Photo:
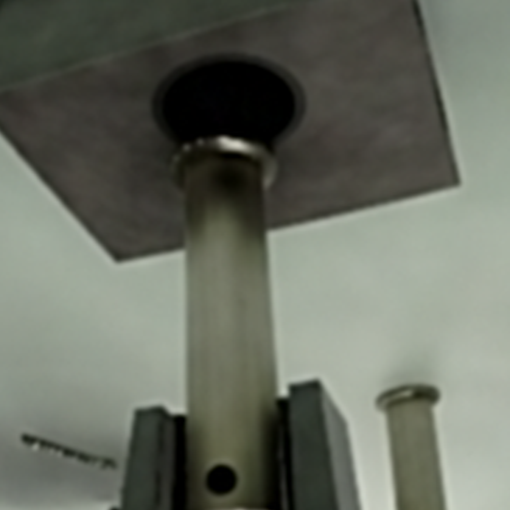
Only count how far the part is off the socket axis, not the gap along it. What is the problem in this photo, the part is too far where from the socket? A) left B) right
A

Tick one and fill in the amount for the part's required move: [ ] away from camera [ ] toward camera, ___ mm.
Toward camera, 13.4 mm

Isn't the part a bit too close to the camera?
No
